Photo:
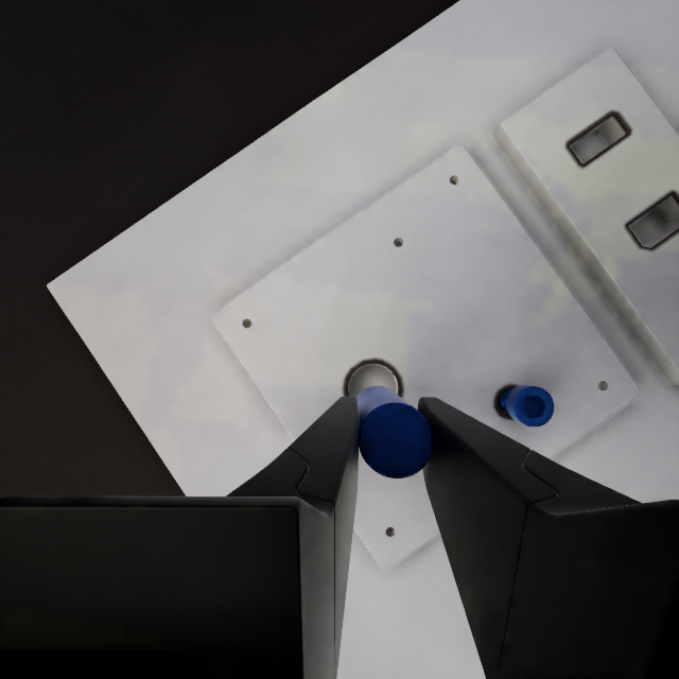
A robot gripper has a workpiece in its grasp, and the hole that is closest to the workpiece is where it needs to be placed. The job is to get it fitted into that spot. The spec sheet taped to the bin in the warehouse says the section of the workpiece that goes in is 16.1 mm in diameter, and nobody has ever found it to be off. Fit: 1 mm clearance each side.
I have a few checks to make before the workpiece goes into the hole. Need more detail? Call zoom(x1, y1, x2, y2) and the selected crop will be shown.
zoom(320, 320, 460, 460)
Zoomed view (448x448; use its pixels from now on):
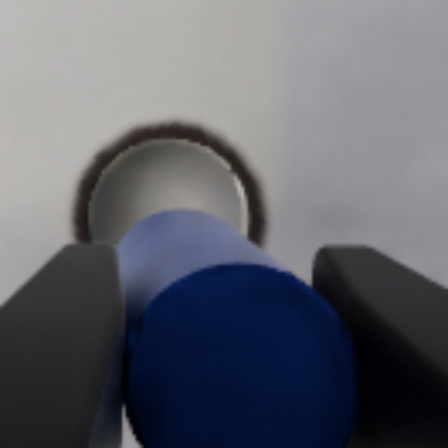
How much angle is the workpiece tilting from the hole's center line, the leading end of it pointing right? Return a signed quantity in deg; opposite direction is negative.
-1
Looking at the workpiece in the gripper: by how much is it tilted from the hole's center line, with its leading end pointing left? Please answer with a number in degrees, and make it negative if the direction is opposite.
1
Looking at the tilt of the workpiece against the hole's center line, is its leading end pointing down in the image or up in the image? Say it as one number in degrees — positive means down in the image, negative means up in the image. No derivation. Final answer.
0
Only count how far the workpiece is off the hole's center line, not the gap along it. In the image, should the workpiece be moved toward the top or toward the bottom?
Top
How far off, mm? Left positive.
-0.6 mm
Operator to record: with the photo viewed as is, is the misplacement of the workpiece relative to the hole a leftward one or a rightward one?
Rightward
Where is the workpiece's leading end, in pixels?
(183, 287)
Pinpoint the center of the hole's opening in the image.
(168, 219)
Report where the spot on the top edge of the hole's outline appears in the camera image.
(168, 137)
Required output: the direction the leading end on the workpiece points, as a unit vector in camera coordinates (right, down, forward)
[0.01, 0.04, 1.00]
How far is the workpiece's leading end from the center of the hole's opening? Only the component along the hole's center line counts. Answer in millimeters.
Unclear when looking along the axis: probably 9 to 25 mm. A look from the side would settle it.
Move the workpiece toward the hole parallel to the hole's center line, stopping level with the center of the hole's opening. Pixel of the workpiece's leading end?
(174, 268)
